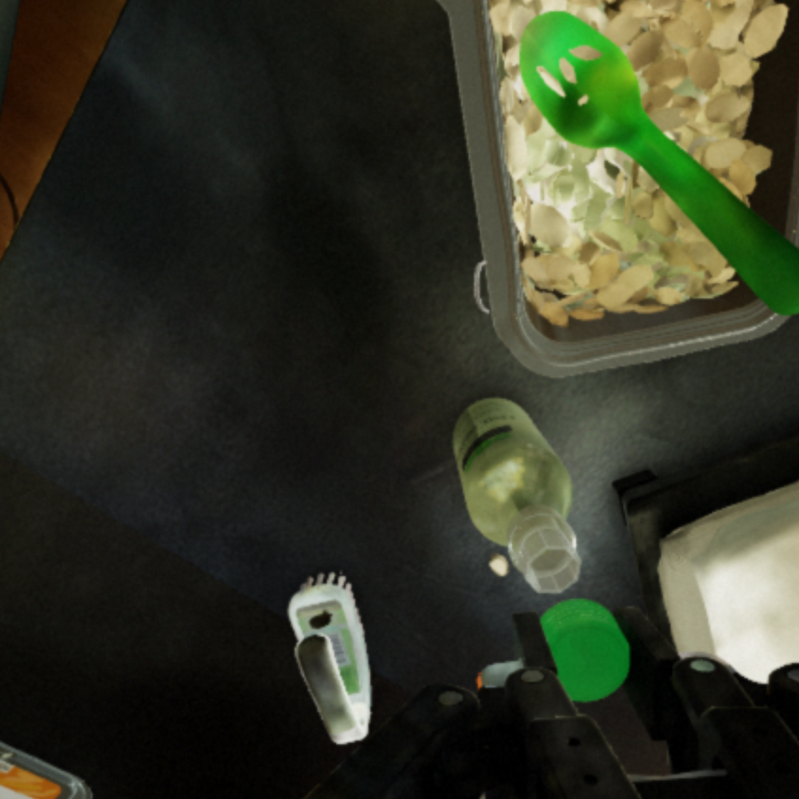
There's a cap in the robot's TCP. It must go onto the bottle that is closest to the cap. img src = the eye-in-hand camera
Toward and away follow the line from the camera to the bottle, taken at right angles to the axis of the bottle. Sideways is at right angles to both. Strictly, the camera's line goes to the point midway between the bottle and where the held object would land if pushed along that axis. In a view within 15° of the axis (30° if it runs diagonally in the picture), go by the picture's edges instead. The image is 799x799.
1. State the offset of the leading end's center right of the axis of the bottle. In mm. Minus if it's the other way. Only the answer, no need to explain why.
-2
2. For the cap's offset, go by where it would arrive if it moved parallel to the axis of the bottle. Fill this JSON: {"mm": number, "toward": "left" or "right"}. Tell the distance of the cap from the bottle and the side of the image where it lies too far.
{"mm": 2, "toward": "left"}
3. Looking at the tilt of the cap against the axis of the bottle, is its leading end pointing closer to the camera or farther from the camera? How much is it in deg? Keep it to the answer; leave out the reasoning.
Farther, 12°
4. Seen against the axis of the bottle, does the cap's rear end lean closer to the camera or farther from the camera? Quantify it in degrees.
Closer, 12°
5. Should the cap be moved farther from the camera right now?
No
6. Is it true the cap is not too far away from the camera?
No
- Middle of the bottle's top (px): [553, 570]
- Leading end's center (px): [574, 635]
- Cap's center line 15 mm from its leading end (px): [584, 658]
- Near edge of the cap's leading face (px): [558, 600]
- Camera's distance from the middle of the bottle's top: 19.9 cm
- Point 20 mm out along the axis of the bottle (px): [567, 601]
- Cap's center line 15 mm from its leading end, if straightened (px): [588, 667]
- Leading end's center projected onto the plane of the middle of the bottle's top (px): [551, 582]
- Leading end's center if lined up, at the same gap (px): [577, 622]
